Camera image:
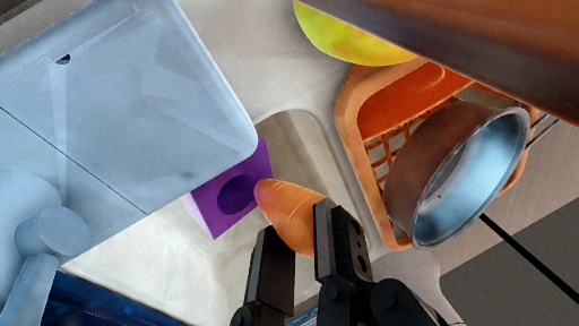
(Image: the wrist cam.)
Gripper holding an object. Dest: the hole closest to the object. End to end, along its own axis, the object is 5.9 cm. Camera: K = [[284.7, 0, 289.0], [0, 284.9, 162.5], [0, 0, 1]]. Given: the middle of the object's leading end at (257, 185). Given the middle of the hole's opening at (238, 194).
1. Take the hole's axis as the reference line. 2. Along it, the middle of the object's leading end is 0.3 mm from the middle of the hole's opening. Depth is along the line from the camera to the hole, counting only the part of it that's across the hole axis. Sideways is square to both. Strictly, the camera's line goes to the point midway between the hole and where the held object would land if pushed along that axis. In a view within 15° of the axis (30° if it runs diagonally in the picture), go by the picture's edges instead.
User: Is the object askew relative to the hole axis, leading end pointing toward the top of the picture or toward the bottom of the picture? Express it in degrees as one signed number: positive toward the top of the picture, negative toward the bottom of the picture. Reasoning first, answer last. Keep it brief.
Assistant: Leading end at (257, 185)
30 mm back along its center line: (293, 211)
If it were straight, that would be at (293, 211)
The difference has a component of 0.4 px toward the top of the picture
At about 1.91 px/mm, that's 0.4 / 1.91 = 0.2 mm
Its rear end leans asin(0.2 / 30) = 0° that way
Answer: 0
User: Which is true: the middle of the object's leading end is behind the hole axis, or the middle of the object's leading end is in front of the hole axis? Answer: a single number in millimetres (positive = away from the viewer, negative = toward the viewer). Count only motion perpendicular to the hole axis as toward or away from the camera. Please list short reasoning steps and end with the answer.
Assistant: Leading end at (257, 185), hole at (238, 194)
Gap along the axis ≈ 0.3 mm
Pushed straight in, it lands at (257, 184)
Its miss has a component of 9.2 px away from the viewer
Scale that way ≈ 1.09 px/mm
Offset = 9.2 / 1.09 = 8.4 mm
Answer: 8.4
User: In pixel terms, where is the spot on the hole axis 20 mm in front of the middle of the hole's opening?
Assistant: (261, 213)
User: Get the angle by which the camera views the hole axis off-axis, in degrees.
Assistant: 50
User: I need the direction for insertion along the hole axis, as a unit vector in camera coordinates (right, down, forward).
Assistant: [-0.70, -0.43, 0.57]
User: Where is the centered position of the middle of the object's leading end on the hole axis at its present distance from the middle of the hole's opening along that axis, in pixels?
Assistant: (238, 194)
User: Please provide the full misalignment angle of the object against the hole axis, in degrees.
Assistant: 1
